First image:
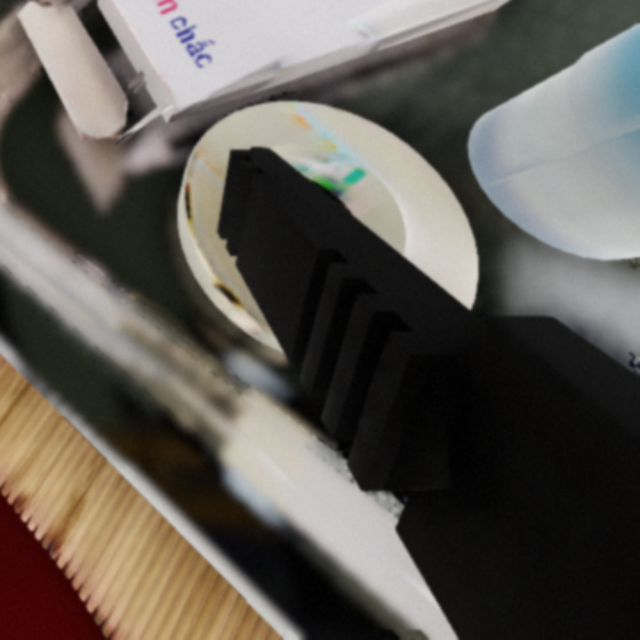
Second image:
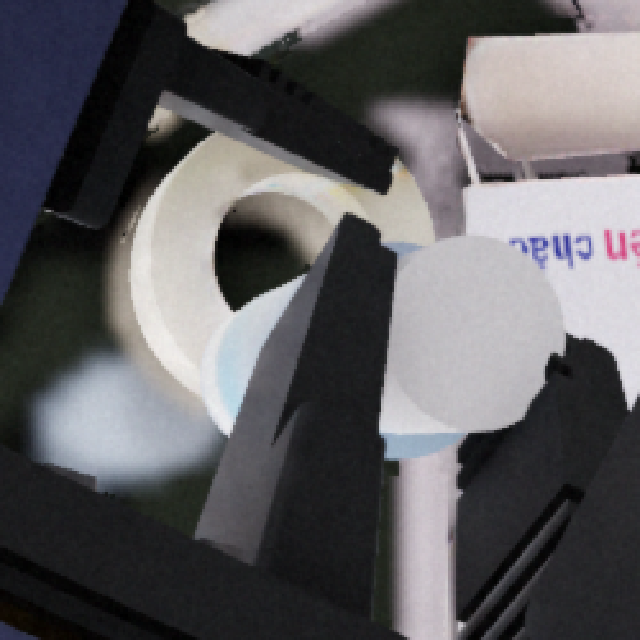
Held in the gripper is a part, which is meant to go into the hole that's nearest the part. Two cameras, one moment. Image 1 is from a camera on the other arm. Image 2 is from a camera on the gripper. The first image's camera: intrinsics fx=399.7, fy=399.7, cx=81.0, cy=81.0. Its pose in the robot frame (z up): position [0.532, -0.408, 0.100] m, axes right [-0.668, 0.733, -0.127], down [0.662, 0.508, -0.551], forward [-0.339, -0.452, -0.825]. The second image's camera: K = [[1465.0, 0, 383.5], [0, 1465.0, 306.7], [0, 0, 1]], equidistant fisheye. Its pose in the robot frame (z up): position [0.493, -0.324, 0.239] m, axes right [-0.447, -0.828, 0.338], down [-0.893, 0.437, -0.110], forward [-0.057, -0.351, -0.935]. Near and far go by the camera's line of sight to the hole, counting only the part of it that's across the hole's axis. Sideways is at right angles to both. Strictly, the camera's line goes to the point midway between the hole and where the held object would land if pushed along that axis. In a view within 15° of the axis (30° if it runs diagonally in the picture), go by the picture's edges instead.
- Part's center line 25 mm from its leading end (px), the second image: [312, 368]
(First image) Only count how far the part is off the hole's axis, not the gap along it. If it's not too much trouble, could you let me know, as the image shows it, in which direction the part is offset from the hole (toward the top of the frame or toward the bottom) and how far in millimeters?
Toward the bottom of the frame, 11.2 mm
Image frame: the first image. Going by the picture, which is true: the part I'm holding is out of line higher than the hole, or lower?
lower
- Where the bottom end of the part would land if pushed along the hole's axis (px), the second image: [237, 386]
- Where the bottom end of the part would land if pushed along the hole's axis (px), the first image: [458, 216]
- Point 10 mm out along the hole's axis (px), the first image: [340, 192]
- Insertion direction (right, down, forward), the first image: [0.13, 0.55, 0.83]
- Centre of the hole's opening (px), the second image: [296, 256]
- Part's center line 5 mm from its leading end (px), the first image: [598, 161]
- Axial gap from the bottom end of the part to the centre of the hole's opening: 20.9 mm
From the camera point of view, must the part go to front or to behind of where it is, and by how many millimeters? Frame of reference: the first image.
To front, 19.9 mm
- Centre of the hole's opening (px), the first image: [318, 209]
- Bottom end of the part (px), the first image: [559, 174]
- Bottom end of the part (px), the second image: [272, 377]
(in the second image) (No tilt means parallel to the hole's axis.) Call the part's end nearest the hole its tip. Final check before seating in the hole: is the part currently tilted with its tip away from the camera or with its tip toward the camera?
It is tilted with its tip 4.1° away from the camera.
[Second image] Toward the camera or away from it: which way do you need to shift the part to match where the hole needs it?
Away
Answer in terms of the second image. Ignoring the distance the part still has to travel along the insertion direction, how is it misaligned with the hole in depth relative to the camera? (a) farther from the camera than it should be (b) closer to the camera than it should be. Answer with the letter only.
b
